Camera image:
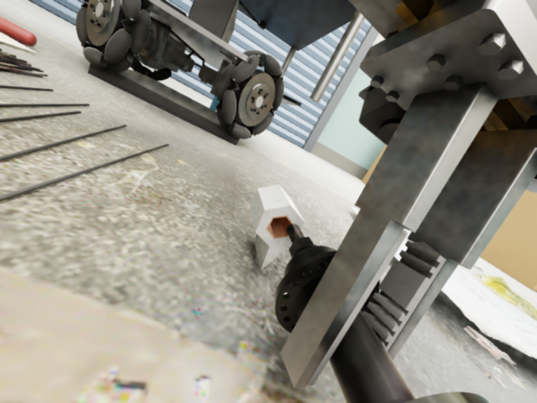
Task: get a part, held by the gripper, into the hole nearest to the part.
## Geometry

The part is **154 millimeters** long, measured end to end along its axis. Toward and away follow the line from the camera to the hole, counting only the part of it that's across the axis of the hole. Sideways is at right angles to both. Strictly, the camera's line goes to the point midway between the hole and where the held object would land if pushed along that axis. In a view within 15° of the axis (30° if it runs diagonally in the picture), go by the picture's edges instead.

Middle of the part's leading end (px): (292, 228)
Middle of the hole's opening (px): (280, 227)
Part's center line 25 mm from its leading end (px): (305, 253)
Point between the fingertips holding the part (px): (323, 375)
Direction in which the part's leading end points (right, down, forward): [-0.17, -0.40, 0.90]
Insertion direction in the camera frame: [-0.15, -0.40, 0.90]
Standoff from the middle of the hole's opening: 1.5 mm
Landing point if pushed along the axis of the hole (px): (291, 227)

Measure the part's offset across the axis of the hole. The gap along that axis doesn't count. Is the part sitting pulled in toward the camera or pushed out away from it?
Pushed out away from the camera, 3.3 mm.

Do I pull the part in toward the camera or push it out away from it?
Pull it in toward the camera, 3.3 mm.

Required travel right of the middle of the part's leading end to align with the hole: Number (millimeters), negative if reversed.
-6.3
